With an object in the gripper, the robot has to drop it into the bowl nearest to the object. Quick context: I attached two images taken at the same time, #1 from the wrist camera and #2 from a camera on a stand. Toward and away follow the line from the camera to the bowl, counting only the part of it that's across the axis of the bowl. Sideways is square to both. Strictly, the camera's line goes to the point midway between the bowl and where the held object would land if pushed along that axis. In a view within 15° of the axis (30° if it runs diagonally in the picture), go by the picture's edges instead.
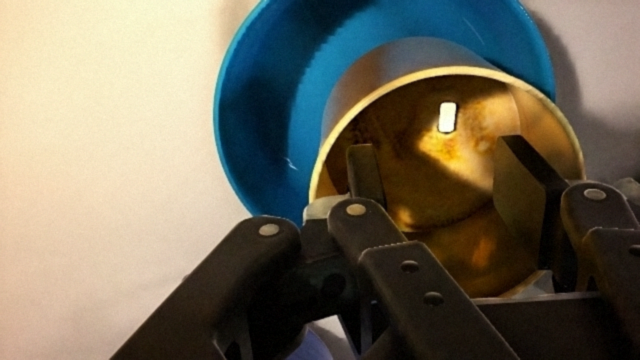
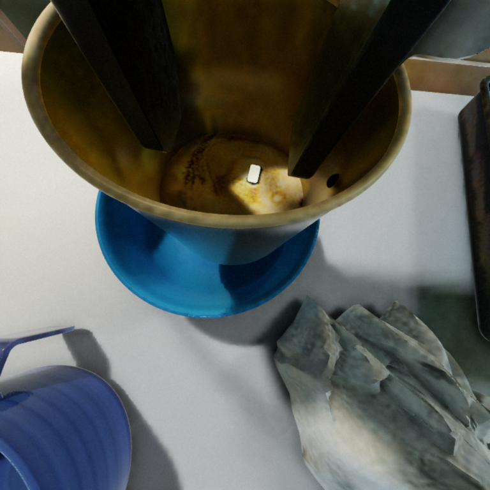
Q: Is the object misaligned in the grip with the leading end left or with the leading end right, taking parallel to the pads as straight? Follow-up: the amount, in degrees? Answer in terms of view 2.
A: Right, 1°
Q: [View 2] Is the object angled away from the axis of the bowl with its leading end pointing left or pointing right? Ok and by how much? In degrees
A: Left, 1°
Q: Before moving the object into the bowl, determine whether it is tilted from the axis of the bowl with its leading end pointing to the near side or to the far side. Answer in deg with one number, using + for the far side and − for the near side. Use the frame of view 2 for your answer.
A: -2
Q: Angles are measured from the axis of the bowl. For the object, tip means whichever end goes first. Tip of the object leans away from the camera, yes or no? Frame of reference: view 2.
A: No
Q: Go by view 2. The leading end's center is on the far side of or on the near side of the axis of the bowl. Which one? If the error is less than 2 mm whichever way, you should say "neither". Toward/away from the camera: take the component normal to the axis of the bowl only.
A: Near side
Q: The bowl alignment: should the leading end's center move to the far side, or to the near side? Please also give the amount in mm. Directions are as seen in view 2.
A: Far side, 4.0 mm
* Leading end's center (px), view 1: [414, 132]
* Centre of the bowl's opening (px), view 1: [383, 128]
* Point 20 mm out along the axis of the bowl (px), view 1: [389, 151]
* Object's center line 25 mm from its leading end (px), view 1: [426, 160]
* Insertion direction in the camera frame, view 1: [0.00, -0.45, 0.90]
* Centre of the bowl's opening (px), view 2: [213, 199]
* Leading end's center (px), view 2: [233, 202]
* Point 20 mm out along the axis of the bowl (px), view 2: [208, 174]
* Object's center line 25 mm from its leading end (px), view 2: [233, 168]
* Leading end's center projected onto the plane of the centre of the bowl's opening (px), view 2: [233, 204]
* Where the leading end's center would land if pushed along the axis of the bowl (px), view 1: [414, 130]
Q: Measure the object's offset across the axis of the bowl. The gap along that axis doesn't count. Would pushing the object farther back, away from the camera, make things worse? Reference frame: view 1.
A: Yes
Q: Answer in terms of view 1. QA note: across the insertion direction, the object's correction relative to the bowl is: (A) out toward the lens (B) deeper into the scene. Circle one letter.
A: A
